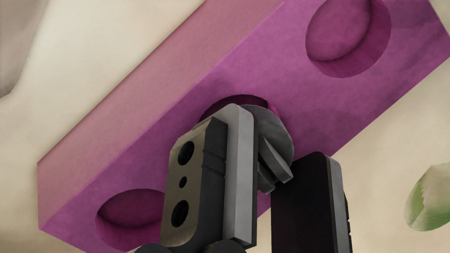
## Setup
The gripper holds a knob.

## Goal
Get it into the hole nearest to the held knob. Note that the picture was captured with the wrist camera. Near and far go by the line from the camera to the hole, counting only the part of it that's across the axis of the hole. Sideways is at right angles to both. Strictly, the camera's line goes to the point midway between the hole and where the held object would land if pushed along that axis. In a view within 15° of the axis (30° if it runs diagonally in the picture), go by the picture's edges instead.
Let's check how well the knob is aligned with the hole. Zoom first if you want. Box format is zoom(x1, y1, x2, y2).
zoom(170, 20, 350, 200)
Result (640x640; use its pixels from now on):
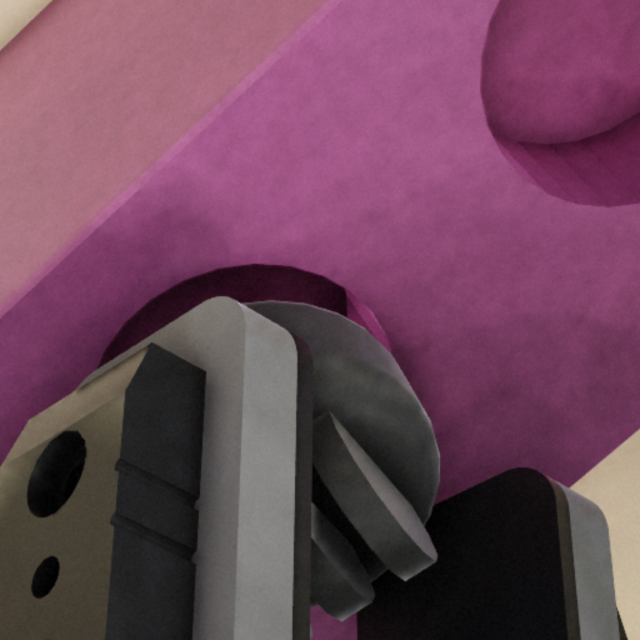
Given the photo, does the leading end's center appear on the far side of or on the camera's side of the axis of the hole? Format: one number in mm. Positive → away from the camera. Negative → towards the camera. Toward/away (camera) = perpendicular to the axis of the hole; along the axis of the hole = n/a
-2.1
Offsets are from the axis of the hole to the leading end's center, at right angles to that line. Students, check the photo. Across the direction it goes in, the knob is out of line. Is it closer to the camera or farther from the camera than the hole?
Closer
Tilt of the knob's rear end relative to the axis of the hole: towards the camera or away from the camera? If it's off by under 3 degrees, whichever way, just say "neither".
neither
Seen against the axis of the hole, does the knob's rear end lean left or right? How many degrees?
Left, 3 degrees
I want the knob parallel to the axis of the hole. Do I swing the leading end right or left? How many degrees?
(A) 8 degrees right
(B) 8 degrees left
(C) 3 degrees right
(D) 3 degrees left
D
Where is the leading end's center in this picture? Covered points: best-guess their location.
[258, 429]
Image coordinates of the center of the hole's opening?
[245, 403]
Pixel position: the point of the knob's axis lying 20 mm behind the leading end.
[329, 586]
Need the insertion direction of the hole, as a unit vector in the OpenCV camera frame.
[-0.29, -0.55, 0.79]
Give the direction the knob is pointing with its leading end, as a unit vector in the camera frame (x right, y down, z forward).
[-0.25, -0.58, 0.78]
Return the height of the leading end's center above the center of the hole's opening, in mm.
6.4 mm
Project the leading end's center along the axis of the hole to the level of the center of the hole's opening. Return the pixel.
[235, 387]
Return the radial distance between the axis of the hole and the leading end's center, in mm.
2.1 mm
